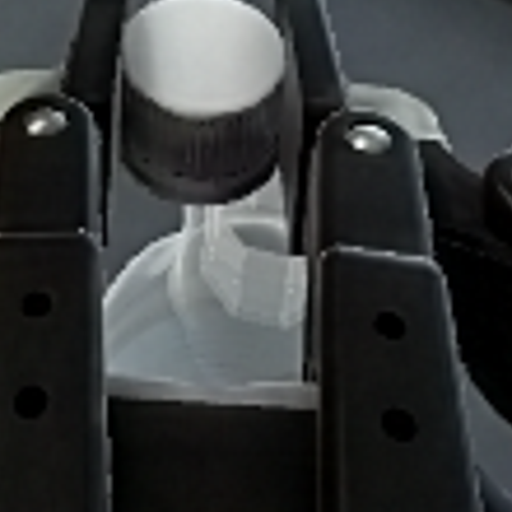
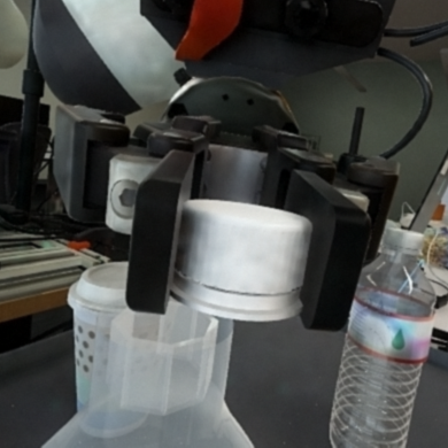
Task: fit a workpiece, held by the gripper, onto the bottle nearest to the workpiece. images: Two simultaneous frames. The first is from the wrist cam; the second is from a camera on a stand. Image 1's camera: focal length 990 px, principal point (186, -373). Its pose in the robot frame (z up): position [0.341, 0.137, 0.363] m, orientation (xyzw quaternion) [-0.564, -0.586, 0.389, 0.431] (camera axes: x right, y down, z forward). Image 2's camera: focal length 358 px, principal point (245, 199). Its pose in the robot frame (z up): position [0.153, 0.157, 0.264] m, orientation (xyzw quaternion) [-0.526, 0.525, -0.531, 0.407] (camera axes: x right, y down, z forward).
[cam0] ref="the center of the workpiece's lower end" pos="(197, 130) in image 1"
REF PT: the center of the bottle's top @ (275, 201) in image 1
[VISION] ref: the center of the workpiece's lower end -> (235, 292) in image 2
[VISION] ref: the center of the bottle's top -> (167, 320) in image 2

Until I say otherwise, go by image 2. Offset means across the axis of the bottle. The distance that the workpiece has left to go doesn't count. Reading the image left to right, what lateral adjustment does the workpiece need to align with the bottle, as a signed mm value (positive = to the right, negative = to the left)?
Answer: -12.8 mm

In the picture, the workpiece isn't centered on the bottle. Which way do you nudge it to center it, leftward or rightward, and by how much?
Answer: Leftward, 12.8 mm

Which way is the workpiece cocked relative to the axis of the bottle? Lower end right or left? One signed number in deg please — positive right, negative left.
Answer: -1.1

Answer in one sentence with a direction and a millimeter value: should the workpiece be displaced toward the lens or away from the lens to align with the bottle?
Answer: It should be displaced 3.7 mm away from the lens.

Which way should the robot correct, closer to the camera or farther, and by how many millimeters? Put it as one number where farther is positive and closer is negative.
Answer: +3.7 mm
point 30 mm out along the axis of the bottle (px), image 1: (294, 44)
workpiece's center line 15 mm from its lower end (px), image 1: (202, 54)
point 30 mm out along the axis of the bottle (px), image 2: (183, 176)
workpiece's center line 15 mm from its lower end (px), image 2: (246, 217)
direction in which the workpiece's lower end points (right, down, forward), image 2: [-0.15, 0.98, 0.09]
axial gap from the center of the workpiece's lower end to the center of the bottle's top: 8.9 mm
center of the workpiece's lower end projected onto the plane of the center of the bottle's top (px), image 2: (229, 335)
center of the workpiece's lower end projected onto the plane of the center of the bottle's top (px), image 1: (193, 174)

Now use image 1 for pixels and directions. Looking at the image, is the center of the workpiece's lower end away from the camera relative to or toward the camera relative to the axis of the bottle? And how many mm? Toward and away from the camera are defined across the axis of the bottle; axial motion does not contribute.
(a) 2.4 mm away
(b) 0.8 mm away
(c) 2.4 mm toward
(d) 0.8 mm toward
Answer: a

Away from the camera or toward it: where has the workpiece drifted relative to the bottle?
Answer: Away from it

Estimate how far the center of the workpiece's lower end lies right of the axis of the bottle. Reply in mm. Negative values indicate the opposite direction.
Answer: -13.1
